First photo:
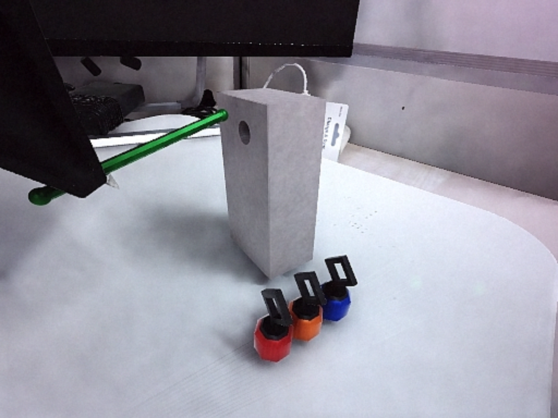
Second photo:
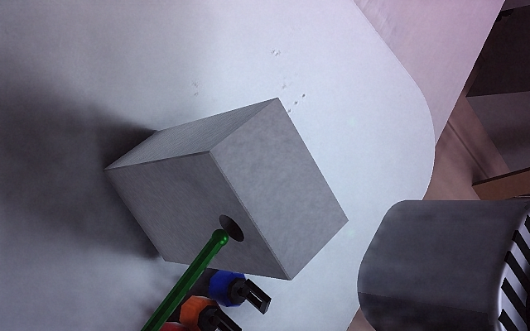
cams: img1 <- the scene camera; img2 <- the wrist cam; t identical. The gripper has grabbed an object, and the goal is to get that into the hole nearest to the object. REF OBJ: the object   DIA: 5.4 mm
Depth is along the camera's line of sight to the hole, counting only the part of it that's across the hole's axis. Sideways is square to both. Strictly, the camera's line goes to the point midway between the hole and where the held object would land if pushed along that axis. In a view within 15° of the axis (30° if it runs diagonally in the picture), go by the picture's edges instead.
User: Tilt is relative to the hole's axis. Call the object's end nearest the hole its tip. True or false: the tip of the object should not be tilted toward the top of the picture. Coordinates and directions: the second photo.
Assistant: True

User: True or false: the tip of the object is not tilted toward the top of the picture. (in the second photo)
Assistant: False

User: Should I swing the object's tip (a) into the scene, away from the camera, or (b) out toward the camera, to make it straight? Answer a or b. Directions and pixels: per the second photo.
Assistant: a

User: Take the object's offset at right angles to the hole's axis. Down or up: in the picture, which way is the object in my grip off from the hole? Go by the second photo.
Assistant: up

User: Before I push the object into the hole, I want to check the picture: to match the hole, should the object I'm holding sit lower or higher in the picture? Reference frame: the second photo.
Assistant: lower

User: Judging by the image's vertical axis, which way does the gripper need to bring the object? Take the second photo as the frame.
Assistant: Down

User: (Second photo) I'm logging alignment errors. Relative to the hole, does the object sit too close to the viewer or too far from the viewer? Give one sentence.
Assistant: It sits too close to the viewer.
